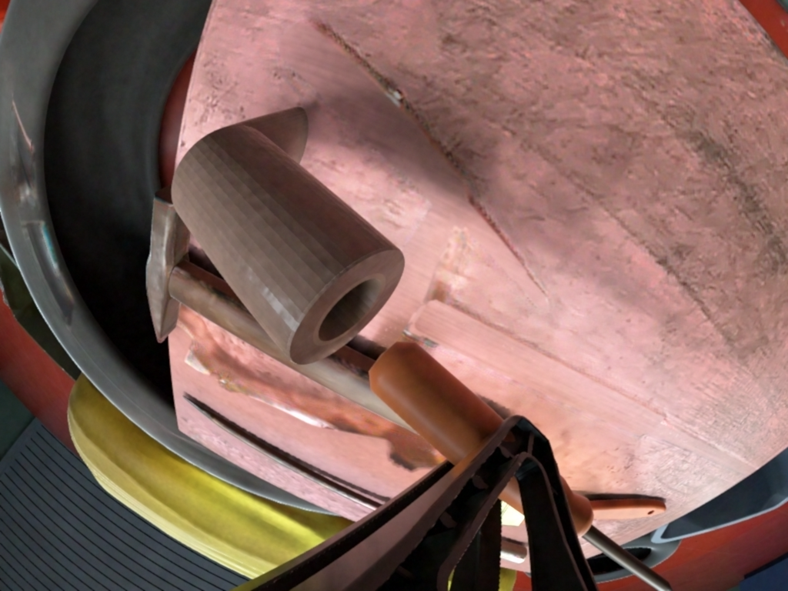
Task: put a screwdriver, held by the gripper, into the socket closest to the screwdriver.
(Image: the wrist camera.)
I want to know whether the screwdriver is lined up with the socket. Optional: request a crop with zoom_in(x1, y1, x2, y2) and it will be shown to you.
zoom_in(270, 250, 520, 500)
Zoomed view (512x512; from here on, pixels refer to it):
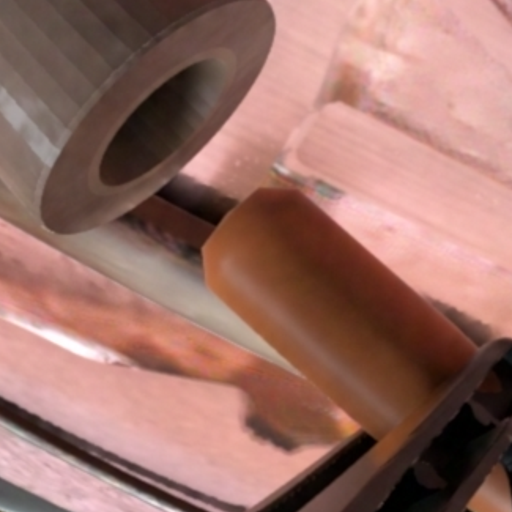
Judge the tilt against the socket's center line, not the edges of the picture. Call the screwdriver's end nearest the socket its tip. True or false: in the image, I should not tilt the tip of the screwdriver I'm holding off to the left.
True
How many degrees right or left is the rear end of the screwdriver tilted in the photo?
2° right.
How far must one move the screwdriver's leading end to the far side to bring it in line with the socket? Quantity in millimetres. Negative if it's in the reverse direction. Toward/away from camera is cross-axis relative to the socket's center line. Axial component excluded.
-13
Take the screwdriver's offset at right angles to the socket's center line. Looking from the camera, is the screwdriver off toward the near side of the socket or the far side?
Far side
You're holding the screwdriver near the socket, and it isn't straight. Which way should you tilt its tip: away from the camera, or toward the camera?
away
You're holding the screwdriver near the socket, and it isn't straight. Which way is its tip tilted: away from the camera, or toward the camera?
toward
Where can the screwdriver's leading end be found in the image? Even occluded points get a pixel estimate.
(226, 214)
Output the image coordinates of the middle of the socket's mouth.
(165, 124)
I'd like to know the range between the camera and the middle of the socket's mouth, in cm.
8.0 cm
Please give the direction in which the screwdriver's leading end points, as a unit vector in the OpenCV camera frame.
[-0.74, -0.67, 0.06]
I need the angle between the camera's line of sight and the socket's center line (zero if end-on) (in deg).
70°
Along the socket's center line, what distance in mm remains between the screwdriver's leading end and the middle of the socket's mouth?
9 mm
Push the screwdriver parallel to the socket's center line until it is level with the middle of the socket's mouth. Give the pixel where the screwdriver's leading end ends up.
(175, 162)
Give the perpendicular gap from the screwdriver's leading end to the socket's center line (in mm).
13 mm
